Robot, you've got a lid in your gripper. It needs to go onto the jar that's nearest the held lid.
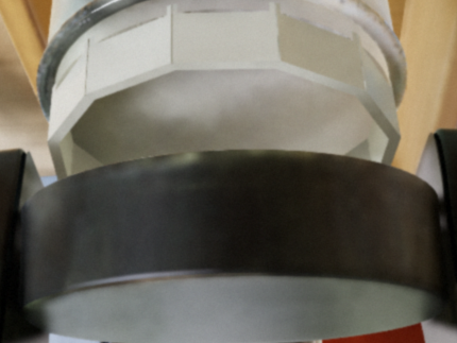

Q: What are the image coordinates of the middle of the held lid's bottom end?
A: [226, 218]
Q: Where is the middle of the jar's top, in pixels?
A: [221, 164]
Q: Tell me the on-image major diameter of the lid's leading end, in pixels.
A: 417
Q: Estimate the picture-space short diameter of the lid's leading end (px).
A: 114
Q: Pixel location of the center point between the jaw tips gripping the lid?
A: [223, 155]
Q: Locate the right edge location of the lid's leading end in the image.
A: [434, 210]
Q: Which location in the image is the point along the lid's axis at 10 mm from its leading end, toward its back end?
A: [230, 300]
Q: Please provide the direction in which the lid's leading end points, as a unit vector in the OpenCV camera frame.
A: [-0.02, -0.92, 0.38]
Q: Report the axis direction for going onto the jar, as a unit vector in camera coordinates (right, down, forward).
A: [0.01, -0.83, 0.56]
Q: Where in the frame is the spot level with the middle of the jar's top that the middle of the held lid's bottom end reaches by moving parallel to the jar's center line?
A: [224, 167]
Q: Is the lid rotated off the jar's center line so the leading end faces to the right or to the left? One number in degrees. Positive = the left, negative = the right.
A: 0.8
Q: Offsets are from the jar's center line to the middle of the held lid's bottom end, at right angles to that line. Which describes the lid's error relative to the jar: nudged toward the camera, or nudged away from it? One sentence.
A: It's nudged away from the camera.
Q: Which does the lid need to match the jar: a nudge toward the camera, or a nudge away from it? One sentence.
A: It needs a nudge toward the camera.
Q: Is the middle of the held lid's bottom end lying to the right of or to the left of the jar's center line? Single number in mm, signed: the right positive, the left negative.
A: 0.4
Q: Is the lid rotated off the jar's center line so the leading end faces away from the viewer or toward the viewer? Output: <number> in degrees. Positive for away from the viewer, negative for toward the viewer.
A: -11.5
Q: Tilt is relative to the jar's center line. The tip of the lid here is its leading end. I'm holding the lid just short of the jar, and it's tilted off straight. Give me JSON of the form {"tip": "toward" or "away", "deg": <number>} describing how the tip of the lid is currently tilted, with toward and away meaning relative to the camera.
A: {"tip": "toward", "deg": 11.5}
